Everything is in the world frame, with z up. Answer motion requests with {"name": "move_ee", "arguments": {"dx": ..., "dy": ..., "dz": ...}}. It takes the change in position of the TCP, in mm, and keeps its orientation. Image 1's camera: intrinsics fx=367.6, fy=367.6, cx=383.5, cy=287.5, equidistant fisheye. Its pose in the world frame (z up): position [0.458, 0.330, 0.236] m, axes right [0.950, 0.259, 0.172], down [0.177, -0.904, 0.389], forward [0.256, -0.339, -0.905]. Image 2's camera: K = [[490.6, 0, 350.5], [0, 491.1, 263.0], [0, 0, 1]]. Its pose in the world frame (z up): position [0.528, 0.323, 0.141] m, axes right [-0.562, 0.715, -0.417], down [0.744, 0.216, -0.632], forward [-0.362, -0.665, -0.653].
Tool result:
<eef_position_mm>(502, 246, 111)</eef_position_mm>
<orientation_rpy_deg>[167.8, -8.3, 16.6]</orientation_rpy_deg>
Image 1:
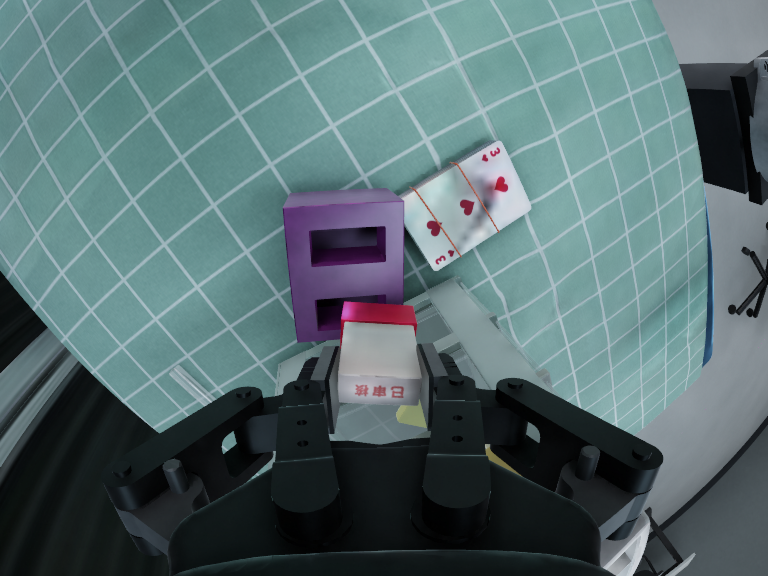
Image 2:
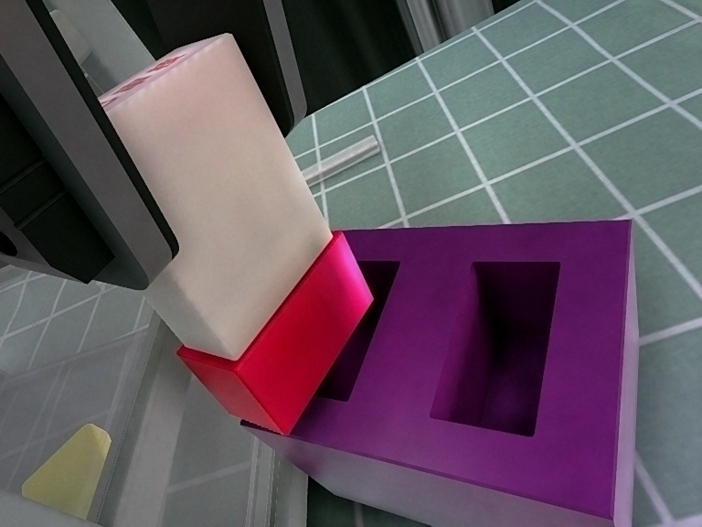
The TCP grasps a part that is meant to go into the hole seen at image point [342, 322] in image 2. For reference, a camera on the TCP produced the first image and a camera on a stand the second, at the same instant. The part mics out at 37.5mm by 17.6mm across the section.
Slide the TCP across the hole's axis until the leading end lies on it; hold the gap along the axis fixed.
{"name": "move_ee", "arguments": {"dx": -13, "dy": -4, "dz": 0}}
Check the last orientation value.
[167.8, -8.3, 16.6]
